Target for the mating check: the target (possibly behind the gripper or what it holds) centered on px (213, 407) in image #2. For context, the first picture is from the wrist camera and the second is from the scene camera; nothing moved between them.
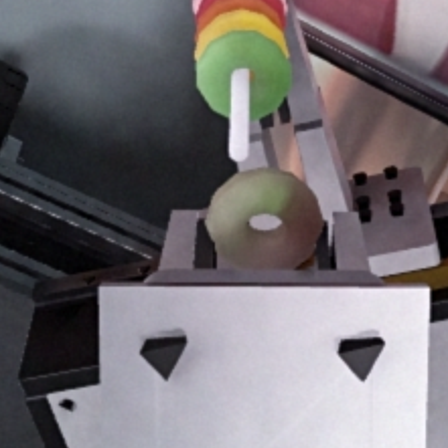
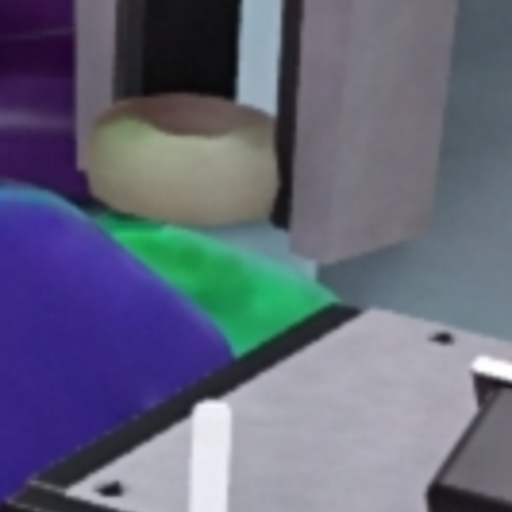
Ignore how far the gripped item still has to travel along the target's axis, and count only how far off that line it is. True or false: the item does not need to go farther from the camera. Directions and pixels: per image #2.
True

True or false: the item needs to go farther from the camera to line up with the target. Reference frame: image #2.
False

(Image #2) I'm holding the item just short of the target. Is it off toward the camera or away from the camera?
It's off away from the camera.

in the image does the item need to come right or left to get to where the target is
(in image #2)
right
